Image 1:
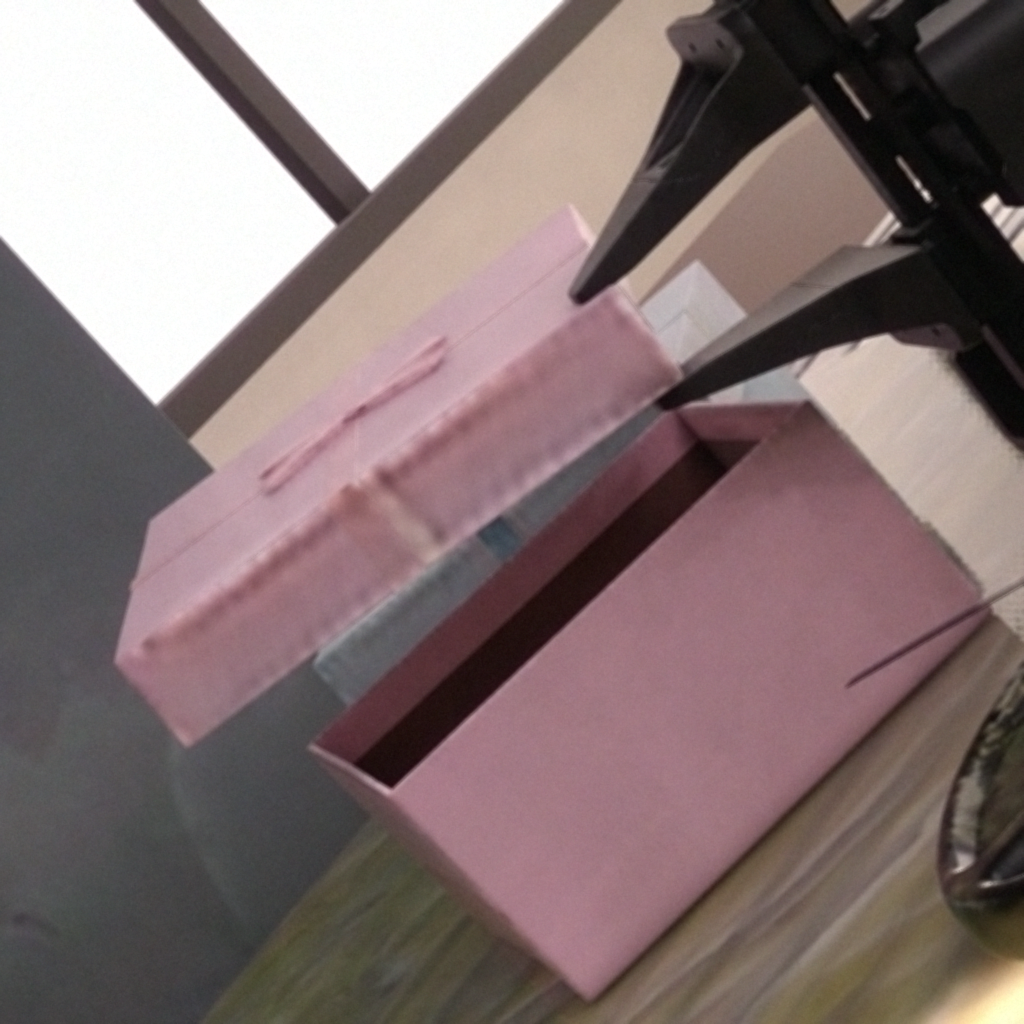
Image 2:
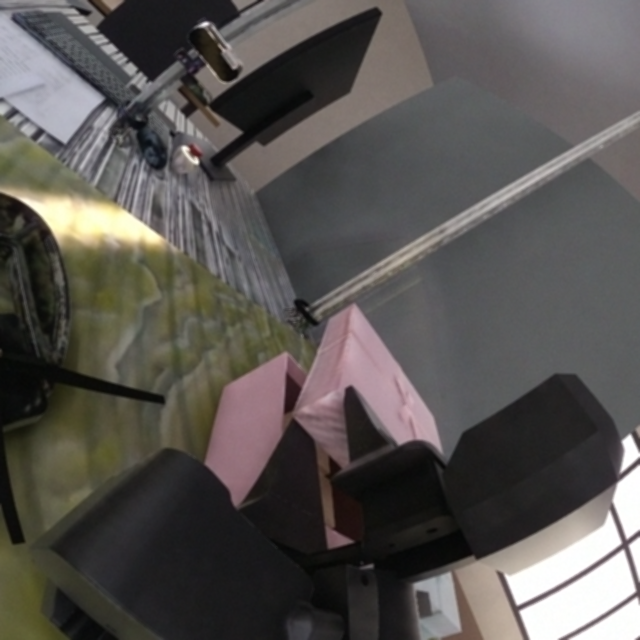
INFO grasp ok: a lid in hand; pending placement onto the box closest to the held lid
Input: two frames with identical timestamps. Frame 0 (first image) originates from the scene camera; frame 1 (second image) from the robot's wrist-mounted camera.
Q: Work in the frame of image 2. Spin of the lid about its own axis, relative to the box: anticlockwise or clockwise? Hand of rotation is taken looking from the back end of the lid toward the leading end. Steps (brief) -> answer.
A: Across its leading end, its midline runs from (315, 352) to (418, 480)
Matched to the box, that would run from (313, 365) to (415, 465)
So it's rolled about 14° clockwise
Answer: clockwise
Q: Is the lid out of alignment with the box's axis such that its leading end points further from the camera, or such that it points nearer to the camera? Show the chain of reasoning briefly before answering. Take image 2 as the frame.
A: If it were straight, the lid would be seen about 77° from end-on
It's seen about 71° from end-on
Its back end leans 77 - 71 = 6° nearer to the camera, so its leading end points further from the camera
Answer: further
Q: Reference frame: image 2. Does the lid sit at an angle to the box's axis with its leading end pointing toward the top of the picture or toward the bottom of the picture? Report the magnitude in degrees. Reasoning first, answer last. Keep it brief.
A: Leading end at (374, 425)
30 mm back along its center line: (407, 408)
If it were straight, that would be at (407, 408)
The difference has a component of 0.0 px toward the bottom of the picture
At about 1.29 px/mm, that's 0.0 / 1.29 = 0.0 mm
Its back end leans asin(0.0 / 30) = 0° that way
Answer: 0°
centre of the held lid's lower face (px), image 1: (426, 497)
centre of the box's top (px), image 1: (541, 584)
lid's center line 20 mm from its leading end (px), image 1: (380, 439)
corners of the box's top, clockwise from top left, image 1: (304, 748), (675, 400), (810, 397), (383, 800)
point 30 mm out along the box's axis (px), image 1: (467, 502)
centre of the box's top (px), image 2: (337, 458)
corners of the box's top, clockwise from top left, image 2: (286, 349), (366, 438), (391, 561), (276, 499)
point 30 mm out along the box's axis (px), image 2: (370, 444)
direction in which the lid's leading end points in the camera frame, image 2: [-0.79, 0.53, 0.30]
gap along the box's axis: 39.4 mm
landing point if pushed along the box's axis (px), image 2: (331, 446)
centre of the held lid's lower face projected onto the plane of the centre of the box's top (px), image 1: (525, 606)
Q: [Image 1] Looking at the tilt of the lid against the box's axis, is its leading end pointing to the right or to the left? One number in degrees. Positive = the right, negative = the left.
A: -4
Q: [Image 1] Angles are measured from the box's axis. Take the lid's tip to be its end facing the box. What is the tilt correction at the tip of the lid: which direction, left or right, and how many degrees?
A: Right, 4°
